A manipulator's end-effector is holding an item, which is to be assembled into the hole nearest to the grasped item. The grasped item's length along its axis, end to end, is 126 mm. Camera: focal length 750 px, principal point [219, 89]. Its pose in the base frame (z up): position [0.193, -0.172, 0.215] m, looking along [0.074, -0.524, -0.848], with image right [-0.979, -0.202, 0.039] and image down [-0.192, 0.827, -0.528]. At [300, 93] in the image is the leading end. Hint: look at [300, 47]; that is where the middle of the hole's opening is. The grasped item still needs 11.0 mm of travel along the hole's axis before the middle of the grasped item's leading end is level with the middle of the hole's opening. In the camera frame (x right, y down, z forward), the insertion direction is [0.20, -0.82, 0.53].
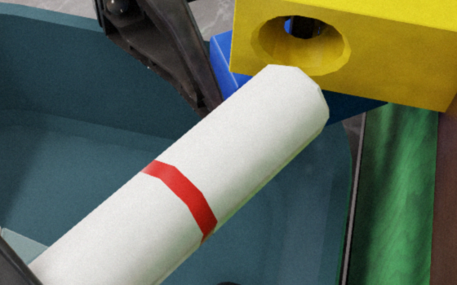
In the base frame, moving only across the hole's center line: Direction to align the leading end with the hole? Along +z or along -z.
+z
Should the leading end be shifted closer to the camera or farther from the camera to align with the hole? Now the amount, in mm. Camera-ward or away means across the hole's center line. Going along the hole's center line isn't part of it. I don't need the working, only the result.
Closer, 2 mm
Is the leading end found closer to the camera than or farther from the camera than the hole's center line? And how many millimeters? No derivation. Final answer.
Farther, 2 mm
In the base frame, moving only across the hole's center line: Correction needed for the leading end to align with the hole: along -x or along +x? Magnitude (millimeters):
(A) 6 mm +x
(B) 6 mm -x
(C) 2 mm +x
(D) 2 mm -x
C
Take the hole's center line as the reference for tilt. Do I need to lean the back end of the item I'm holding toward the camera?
No.
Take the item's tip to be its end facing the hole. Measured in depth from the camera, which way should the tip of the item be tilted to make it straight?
Toward the camera
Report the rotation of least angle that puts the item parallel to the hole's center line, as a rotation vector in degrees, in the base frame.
[-3, 0, 32]
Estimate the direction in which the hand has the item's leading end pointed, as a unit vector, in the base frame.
[-0.53, -0.84, -0.05]
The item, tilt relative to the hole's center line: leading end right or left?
Right
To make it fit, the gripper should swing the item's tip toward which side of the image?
Left
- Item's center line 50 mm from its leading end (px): [136, 239]
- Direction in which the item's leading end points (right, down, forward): [0.69, -0.57, 0.45]
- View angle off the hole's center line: 54°
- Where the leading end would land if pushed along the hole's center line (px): [307, 54]
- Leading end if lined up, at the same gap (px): [293, 86]
